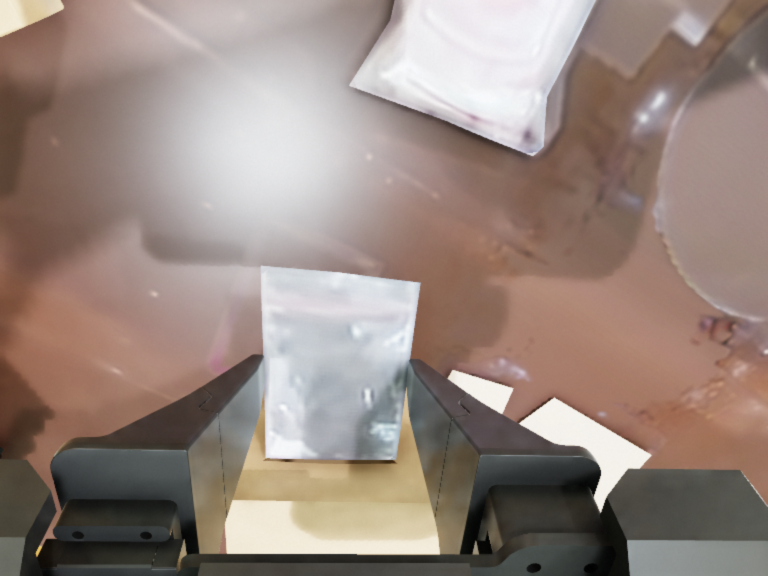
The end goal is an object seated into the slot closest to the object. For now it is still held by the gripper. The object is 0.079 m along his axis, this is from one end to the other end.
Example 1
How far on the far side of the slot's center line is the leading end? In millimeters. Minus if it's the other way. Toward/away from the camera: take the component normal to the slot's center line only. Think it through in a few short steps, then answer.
Leading end at (331,459), slot at (330,460)
Gap along the axis ≈ 3.6 mm
Pushed straight in, it lands at (331,466)
Its miss has a component of 6.1 px closer to the camera
Scale that way ≈ 1.98 px/mm
Offset = 6.1 / 1.98 = 3.1 mm
=> -3.1
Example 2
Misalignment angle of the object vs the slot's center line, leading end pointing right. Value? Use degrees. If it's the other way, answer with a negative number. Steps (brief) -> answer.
Leading end at (331,459)
50 mm back along its center line: (334,346)
If it were straight, that would be at (337,346)
The difference has a component of 2.9 px left
At about 3.06 px/mm, that's 2.9 / 3.06 = 0.9 mm
Its tail end leans asin(0.9 / 50) = 1° that way, so its leading end points right
=> +1
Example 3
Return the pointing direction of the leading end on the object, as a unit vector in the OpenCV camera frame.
[-0.06, 0.87, 0.49]
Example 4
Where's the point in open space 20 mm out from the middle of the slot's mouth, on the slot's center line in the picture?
(332,419)
